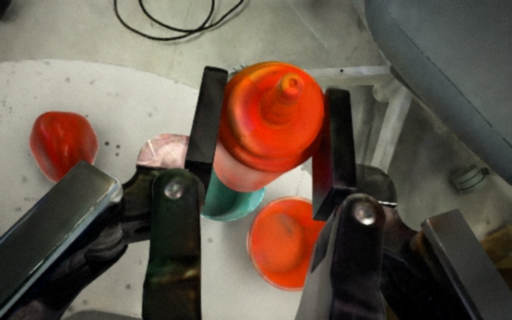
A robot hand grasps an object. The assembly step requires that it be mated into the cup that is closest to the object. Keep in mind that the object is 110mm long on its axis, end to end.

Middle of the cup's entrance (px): [224, 178]
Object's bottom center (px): [246, 158]
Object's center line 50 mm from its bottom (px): [259, 148]
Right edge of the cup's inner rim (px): [264, 179]
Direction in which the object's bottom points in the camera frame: [-0.13, 0.08, 0.99]
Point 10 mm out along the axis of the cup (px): [226, 175]
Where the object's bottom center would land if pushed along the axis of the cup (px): [238, 166]
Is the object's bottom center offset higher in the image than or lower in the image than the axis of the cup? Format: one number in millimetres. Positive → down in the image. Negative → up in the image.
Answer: -7
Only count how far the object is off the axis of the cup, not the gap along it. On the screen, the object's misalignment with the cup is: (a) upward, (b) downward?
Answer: (a) upward
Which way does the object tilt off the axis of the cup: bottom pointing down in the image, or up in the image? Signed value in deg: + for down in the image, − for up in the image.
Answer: -7.0
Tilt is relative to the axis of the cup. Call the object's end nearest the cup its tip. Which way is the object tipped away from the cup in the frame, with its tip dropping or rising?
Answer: rising
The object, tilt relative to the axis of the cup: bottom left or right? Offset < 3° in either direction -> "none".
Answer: Right
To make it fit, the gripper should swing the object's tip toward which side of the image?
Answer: Left
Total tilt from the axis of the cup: 8.4°
